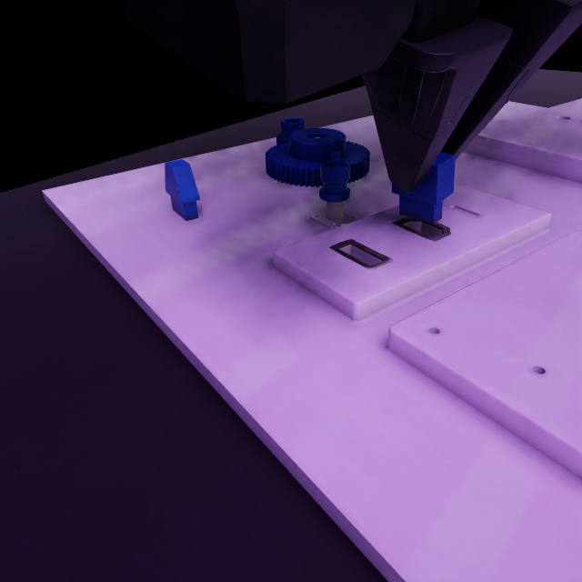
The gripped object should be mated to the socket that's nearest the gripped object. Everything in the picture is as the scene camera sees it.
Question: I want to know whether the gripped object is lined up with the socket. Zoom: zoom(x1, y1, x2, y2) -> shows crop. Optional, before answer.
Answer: zoom(350, 150, 450, 250)
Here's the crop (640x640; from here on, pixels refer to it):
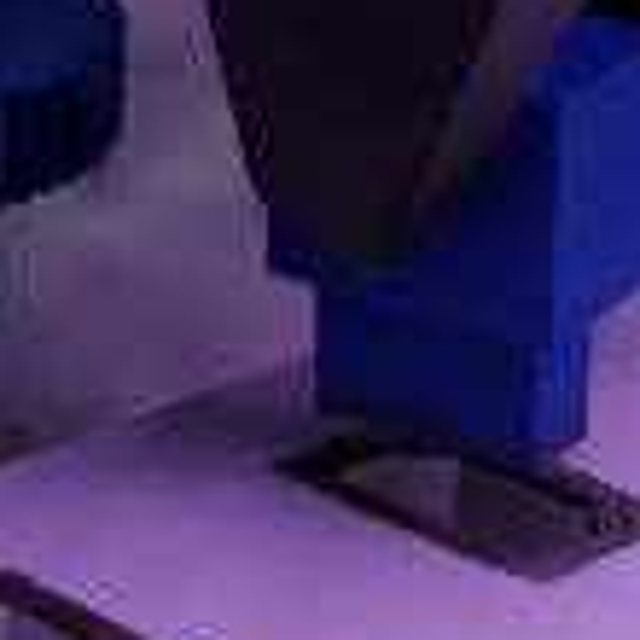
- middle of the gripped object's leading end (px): (458, 415)
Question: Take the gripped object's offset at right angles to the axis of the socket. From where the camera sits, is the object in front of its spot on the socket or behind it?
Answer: in front
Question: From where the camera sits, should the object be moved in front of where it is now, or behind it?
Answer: behind
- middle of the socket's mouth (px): (474, 492)
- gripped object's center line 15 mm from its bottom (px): (460, 203)
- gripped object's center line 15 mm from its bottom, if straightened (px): (483, 191)
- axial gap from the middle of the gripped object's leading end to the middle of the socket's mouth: 6.4 mm
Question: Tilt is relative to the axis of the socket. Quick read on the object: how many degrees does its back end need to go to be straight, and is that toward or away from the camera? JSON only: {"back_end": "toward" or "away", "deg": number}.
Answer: {"back_end": "away", "deg": 7}
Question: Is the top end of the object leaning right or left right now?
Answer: Left
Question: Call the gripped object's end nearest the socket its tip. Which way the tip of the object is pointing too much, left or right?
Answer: It points too much to the right.
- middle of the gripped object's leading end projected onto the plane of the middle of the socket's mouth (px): (448, 506)
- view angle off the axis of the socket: 66°
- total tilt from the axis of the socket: 8°
